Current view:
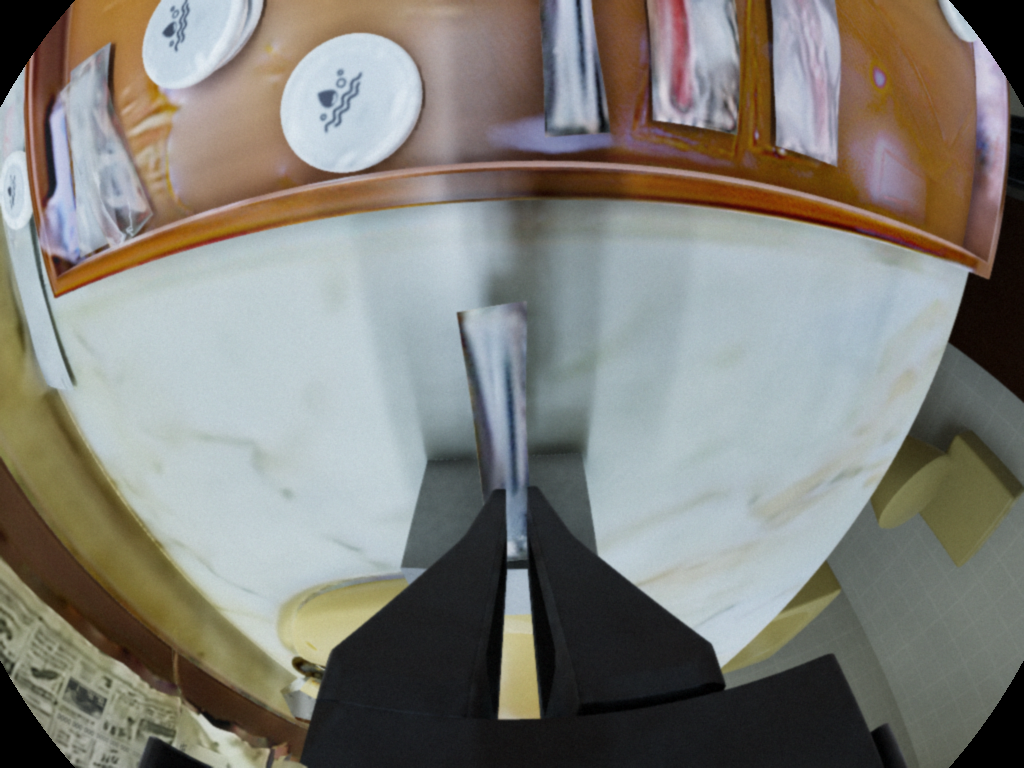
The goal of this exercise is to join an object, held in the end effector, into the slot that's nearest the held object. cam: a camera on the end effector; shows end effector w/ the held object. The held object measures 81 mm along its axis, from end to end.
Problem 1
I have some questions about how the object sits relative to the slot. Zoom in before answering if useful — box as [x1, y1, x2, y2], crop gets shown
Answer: [380, 420, 640, 680]
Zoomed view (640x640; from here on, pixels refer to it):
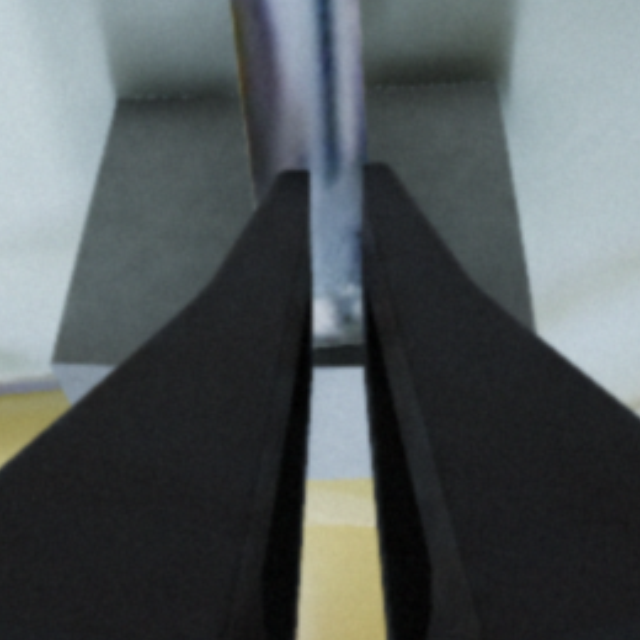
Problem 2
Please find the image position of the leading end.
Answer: (327, 349)
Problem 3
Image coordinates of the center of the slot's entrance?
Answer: (328, 332)
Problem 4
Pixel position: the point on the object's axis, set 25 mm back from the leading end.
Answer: (313, 199)
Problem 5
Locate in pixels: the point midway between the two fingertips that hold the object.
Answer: (336, 201)
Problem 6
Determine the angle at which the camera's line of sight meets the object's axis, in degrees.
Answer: 45
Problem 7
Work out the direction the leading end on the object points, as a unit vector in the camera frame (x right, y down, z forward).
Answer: [0.06, 0.94, 0.33]
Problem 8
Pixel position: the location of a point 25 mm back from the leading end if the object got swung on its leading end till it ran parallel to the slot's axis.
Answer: (309, 231)
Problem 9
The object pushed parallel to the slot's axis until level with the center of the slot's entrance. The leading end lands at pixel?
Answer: (328, 360)
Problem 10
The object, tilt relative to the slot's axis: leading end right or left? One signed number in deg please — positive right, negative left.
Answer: -2
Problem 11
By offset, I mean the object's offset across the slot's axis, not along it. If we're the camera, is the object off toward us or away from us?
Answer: toward us
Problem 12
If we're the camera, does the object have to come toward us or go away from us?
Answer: away from us
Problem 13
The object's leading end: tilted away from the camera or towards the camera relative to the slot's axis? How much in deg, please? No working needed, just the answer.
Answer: 12 deg towards
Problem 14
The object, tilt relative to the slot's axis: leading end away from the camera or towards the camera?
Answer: towards
